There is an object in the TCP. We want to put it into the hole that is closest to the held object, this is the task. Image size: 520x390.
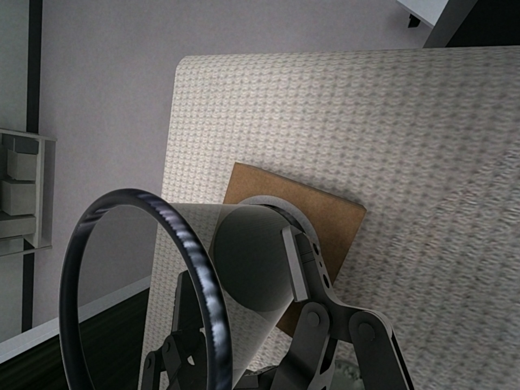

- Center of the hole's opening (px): [264, 249]
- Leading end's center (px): [255, 255]
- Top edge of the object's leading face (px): [258, 204]
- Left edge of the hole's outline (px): [226, 243]
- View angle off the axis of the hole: 30°
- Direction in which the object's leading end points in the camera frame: [0.46, 0.05, 0.89]
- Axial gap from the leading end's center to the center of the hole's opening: 24.0 mm
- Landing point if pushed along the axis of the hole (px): [267, 246]
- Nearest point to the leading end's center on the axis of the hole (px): [252, 258]
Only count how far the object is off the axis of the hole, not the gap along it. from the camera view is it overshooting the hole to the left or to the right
to the right
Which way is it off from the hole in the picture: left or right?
Right
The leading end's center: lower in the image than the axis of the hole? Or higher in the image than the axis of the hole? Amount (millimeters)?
3.1 mm higher
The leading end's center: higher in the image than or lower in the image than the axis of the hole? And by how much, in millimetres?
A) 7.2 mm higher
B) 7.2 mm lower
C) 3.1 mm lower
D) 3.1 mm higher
D
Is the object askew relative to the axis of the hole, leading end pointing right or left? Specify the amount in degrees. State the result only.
3° right
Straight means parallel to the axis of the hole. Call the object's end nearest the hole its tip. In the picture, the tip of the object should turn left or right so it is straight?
left
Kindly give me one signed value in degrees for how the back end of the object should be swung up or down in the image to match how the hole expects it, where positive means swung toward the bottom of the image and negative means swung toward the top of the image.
+5°
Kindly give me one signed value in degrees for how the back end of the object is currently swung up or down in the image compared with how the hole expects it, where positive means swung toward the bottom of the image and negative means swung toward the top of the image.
-5°
